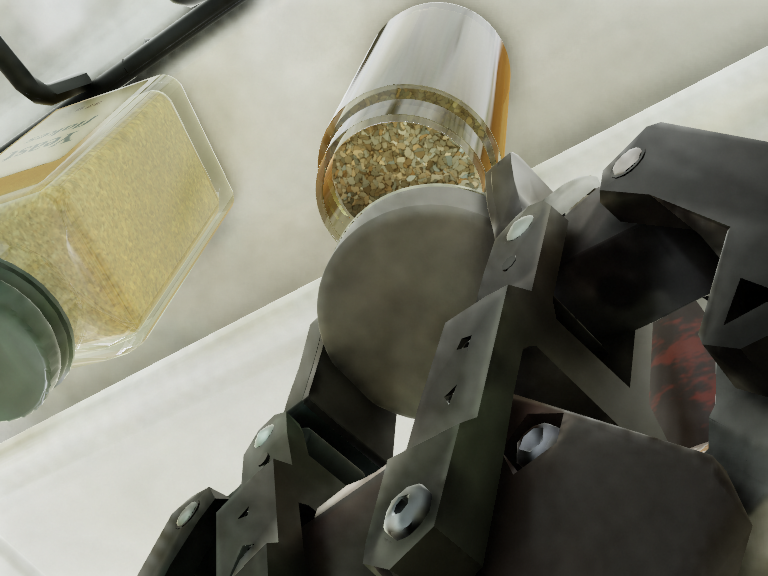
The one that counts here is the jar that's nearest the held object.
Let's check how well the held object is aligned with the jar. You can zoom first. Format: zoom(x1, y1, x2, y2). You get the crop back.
zoom(180, 90, 630, 540)
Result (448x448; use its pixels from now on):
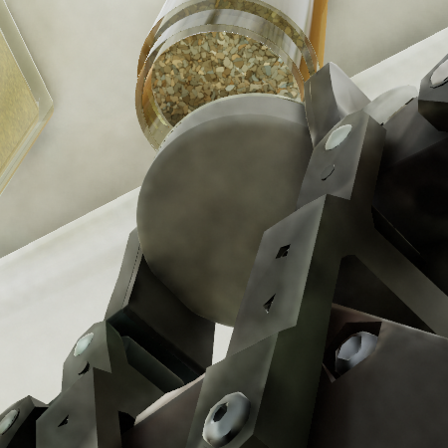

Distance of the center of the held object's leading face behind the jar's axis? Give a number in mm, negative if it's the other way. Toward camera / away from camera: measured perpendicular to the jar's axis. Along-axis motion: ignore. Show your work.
Leading end at (258, 201), jar at (220, 108)
Gap along the axis ≈ 25.4 mm
Pushed straight on, it lands at (269, 141)
Its miss has a component of 21.1 px away from the viewer
Scale that way ≈ 3.97 px/mm
Offset = 21.1 / 3.97 = 5.3 mm
=> +5.3

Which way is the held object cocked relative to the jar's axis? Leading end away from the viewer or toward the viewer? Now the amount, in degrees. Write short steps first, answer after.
Leading end at (258, 201)
10 mm back along its center line: (253, 222)
If it were straight, that would be at (253, 229)
The difference has a component of 6.4 px toward the viewer
At about 4.34 px/mm, that's 6.4 / 4.34 = 1.5 mm
Its rear end leans asin(1.5 / 10) = 9° that way, so its leading end points away from the viewer
=> Away, 9 deg

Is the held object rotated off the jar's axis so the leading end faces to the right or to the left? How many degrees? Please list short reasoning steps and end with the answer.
Leading end at (258, 201)
10 mm back along its center line: (253, 222)
If it were straight, that would be at (253, 229)
The difference has a component of 1.7 px to the left
At about 5.26 px/mm, that's 1.7 / 5.26 = 0.3 mm
Its rear end leans asin(0.3 / 10) = 2° that way, so its leading end points to the right
=> Right, 2 deg

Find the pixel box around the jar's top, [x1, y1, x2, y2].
[135, 24, 309, 184]

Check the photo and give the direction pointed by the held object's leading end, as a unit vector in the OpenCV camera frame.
[0.15, -0.39, 0.91]
